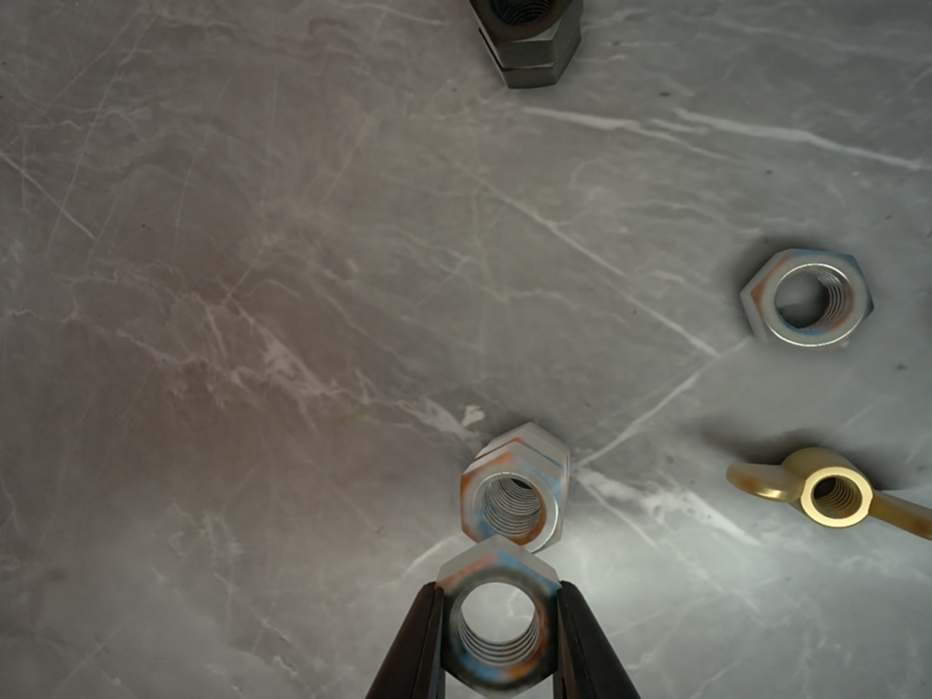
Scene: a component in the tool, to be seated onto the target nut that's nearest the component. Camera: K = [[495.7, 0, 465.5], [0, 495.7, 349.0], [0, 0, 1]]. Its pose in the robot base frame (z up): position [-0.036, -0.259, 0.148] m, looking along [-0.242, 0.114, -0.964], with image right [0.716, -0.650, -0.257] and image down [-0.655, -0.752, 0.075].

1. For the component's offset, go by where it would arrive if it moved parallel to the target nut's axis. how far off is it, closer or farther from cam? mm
farther, 11 mm
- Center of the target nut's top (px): [507, 510]
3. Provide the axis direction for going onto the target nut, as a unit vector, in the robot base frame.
[0.00, 0.00, -1.00]
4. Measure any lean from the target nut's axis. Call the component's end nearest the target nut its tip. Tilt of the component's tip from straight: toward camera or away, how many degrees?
Away, 14°
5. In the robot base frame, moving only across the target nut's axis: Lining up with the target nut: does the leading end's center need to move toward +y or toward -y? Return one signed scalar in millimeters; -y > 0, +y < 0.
-10
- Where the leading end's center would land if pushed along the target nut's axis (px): [510, 562]
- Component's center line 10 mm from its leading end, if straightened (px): [486, 631]
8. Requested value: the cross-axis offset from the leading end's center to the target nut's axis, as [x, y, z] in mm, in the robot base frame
[7.8, 9.7, 0.0]
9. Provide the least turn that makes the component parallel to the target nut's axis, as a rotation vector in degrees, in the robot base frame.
[0, -16, 0]
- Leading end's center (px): [497, 600]
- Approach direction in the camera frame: [0.26, -0.08, 0.96]
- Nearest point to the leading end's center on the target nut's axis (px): [494, 540]
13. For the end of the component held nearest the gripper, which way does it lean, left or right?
right
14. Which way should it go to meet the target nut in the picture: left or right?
Left
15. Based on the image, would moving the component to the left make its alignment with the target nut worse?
No
